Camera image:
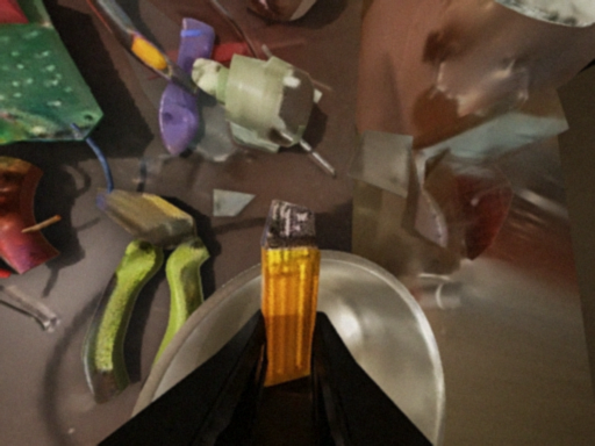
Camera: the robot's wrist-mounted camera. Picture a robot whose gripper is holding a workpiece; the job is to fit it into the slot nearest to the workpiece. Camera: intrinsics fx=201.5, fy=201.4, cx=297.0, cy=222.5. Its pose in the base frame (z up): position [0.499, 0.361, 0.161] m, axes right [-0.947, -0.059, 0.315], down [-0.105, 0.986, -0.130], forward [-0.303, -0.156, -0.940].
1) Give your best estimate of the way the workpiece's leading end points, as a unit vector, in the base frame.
[-0.07, 0.95, -0.31]

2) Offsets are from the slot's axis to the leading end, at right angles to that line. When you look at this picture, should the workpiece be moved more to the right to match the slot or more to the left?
right

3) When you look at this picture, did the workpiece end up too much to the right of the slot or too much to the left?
left

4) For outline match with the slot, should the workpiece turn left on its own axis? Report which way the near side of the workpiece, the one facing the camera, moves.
Yes

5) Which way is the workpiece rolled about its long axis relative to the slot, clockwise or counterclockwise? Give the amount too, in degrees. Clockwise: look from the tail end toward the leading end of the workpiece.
Counterclockwise, 11 degrees

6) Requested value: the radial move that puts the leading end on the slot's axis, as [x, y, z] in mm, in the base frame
[-3.3, 0.5, 0.1]

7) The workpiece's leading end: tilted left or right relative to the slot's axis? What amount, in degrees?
Right, 14 degrees

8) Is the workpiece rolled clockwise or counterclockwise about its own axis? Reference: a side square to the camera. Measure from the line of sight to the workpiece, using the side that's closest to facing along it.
Counterclockwise

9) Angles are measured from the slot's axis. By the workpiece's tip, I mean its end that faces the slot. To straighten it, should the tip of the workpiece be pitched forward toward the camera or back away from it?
The tip should be pitched back away from the camera.

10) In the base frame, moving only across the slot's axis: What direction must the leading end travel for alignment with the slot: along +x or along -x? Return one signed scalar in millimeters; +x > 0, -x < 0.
-3.3

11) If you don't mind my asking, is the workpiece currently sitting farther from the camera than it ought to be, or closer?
closer

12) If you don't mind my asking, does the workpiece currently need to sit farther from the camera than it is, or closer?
farther

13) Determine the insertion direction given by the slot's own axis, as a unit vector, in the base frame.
[0.12, 0.88, -0.45]

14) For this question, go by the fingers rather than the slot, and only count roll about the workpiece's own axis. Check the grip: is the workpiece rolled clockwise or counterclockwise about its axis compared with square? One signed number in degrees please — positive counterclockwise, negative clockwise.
19
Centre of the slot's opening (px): x=288, y=377
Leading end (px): x=283, y=372
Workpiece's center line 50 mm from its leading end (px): x=292, y=274
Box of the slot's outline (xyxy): [260, 360, 316, 395]
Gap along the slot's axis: 3.0 mm
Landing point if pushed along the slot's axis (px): x=282, y=376
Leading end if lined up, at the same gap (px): x=290, y=373
